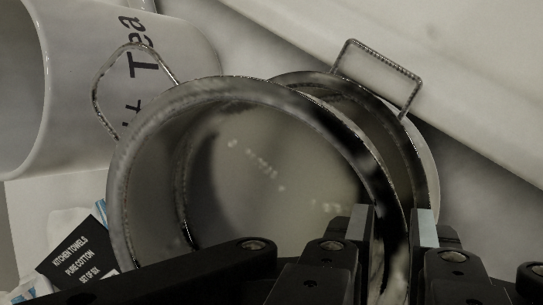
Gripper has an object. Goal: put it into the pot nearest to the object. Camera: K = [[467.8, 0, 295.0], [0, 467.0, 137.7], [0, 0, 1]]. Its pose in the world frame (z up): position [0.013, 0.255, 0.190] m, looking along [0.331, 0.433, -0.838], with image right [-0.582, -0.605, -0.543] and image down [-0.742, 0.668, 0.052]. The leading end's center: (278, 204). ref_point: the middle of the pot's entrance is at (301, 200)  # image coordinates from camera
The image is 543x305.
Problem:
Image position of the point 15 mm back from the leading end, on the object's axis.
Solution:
(261, 221)
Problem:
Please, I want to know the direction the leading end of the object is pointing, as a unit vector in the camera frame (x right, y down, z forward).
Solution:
[0.35, -0.24, 0.91]
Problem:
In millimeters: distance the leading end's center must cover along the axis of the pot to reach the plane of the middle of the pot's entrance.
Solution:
15.6 mm
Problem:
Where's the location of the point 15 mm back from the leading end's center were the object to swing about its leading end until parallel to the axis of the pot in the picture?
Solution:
(253, 212)
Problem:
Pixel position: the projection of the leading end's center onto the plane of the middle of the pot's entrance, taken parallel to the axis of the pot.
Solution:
(301, 197)
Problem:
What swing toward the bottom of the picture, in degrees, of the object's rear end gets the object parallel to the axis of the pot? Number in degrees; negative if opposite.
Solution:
-14.2
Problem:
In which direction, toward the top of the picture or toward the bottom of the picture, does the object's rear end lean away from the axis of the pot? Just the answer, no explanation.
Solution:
Down
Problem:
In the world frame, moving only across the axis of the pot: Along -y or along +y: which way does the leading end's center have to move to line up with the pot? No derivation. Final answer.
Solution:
+y
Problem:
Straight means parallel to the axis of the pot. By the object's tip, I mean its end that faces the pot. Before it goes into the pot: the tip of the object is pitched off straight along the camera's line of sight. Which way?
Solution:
Away from the lens
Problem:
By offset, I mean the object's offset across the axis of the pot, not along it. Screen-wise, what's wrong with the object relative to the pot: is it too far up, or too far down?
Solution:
It's too far up on the screen.
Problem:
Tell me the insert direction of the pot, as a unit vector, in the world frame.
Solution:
[0.00, 0.00, -1.00]
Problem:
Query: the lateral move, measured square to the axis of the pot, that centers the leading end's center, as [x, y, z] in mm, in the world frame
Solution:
[-0.9, 0.8, 0.0]
